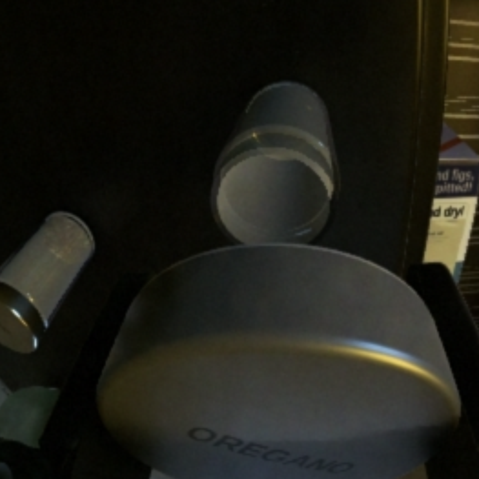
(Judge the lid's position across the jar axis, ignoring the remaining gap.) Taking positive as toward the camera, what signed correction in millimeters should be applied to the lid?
-14.9 mm
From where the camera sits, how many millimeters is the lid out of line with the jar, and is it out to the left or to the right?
4.4 mm, to the right
